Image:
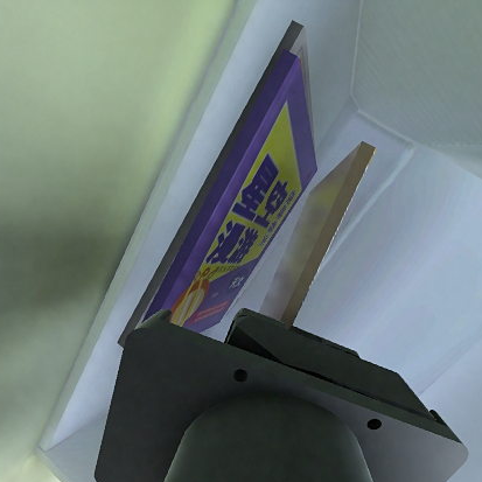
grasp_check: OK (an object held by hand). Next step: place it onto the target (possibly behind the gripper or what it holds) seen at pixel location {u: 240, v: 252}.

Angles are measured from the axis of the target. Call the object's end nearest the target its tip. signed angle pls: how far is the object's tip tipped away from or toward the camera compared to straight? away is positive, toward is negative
-13.4°
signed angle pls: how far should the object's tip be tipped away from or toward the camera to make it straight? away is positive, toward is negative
+13.4°
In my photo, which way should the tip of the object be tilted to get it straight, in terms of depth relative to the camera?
Away from the camera
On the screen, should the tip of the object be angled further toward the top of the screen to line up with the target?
Yes
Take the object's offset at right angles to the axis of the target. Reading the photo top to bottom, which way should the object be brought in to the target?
Toward the top
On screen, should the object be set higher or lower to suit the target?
higher
